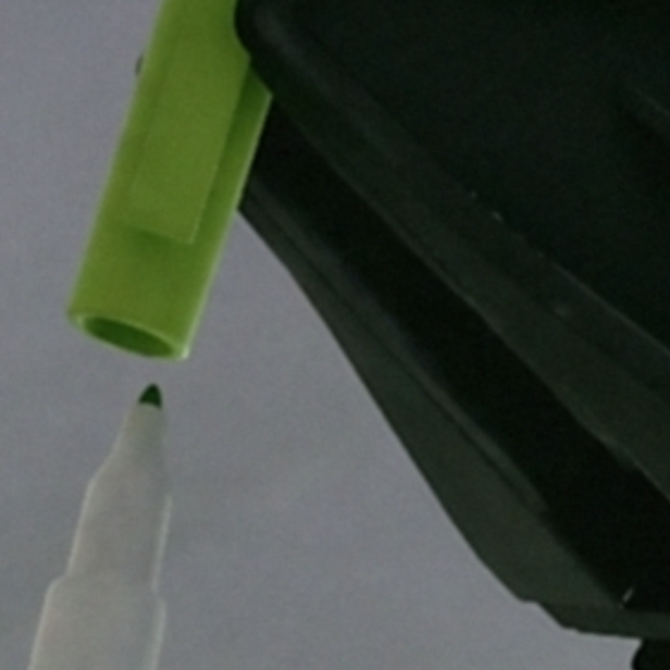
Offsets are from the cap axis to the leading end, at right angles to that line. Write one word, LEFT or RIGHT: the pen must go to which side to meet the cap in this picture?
LEFT

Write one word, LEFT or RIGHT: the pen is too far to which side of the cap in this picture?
RIGHT

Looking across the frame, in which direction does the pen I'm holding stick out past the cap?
To the right.

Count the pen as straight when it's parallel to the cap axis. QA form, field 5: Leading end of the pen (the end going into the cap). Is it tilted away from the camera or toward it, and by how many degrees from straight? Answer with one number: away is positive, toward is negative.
26°

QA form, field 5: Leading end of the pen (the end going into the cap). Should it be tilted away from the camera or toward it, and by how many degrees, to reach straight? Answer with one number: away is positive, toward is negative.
-26°

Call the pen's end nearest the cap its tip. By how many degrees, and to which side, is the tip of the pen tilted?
4° to the left

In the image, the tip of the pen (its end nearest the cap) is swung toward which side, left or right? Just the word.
left

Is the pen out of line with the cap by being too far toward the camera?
No

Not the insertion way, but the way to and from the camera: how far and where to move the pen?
6.6 mm closer to the camera

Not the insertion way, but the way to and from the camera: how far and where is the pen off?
6.6 mm too far from the camera
